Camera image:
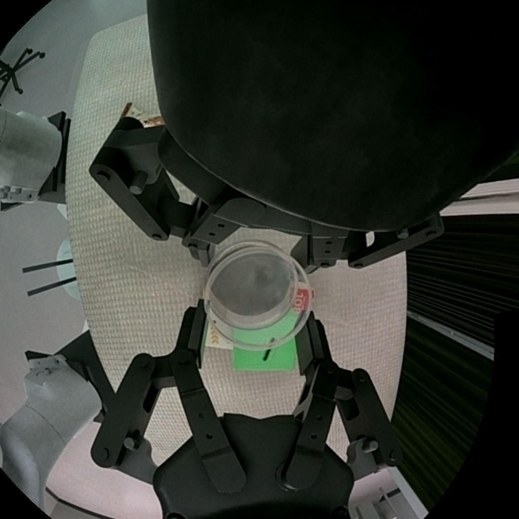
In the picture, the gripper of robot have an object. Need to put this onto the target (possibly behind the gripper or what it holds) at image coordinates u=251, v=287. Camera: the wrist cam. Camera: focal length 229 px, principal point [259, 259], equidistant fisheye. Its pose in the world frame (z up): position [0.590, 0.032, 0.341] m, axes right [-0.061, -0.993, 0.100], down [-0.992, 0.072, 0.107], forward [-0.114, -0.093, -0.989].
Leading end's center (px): [258, 299]
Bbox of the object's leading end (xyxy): [204, 245, 309, 346]
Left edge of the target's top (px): [203, 287]
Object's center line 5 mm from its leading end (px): [259, 302]
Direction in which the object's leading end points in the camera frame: [-0.12, -0.15, 0.98]
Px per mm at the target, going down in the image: 1.6
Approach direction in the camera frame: [-0.10, -0.11, 0.99]
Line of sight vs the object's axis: 20°

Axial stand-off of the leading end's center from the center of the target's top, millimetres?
Can't tell exactly when looking along the axis: probably 3 to 18 mm. A side view would help.
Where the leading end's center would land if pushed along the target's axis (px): [257, 296]

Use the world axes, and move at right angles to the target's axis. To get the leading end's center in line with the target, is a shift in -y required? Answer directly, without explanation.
No

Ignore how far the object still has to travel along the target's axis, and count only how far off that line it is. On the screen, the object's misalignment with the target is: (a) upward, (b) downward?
(b) downward

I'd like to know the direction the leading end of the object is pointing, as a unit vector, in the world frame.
[0.05, 0.01, -1.00]

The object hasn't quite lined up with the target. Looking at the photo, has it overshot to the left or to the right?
It has overshot to the right.

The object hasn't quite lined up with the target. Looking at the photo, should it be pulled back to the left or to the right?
It should be pulled back to the left.
